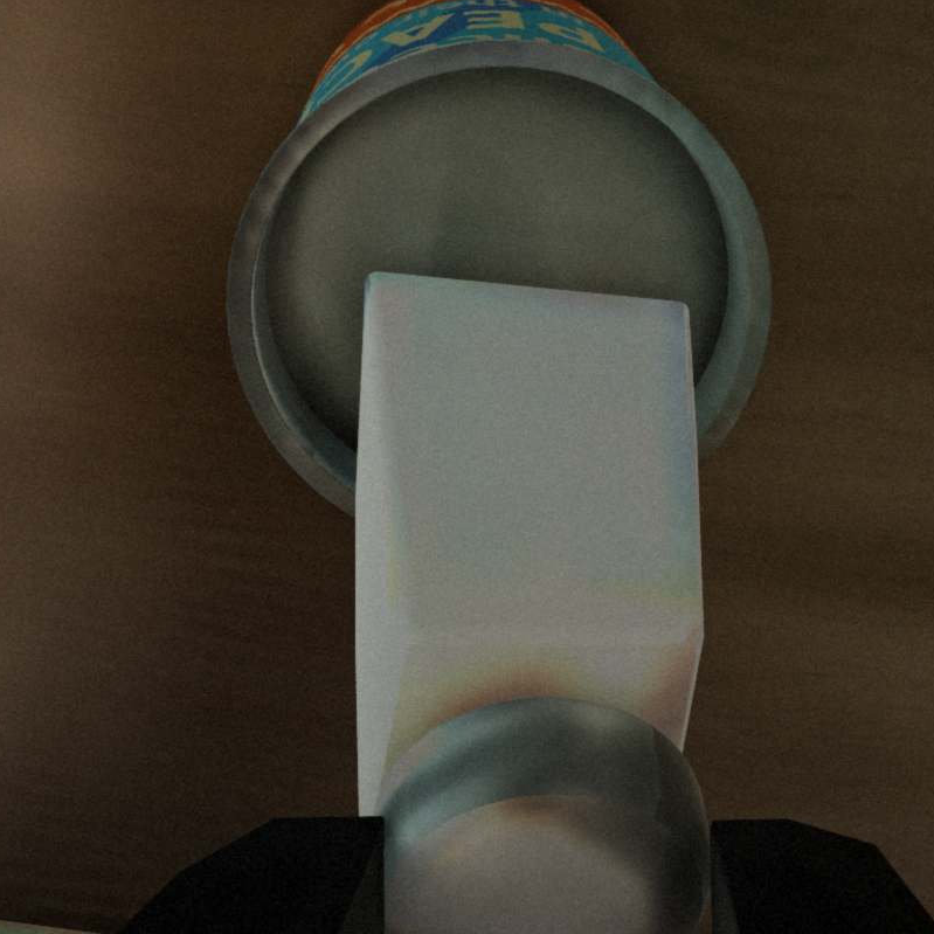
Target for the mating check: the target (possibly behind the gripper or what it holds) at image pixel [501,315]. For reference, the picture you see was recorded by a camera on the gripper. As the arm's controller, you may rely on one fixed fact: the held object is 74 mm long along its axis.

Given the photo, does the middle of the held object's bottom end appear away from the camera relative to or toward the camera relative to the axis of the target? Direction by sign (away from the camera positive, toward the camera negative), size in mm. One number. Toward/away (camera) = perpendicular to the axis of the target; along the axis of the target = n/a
+9
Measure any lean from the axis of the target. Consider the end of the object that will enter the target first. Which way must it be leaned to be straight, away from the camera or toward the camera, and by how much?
Away from the camera, 8°
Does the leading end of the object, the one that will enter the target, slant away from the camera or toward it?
toward
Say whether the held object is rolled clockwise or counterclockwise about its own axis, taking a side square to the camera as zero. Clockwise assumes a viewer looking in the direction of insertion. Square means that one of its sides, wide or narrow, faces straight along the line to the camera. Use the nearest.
Clockwise
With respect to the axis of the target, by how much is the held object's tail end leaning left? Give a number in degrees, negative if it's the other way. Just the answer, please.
+1
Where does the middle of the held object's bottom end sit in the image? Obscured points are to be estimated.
[511, 404]
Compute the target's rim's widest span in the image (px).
497
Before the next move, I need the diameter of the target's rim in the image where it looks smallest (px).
462
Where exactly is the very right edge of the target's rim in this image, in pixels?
[748, 289]
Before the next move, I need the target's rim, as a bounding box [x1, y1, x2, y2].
[251, 68, 748, 533]
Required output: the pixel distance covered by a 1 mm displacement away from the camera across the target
7.6
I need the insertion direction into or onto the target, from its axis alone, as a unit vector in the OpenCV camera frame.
[-0.05, -0.36, 0.93]
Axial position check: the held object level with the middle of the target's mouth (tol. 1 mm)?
No
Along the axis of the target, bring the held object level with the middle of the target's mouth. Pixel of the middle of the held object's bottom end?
[509, 382]
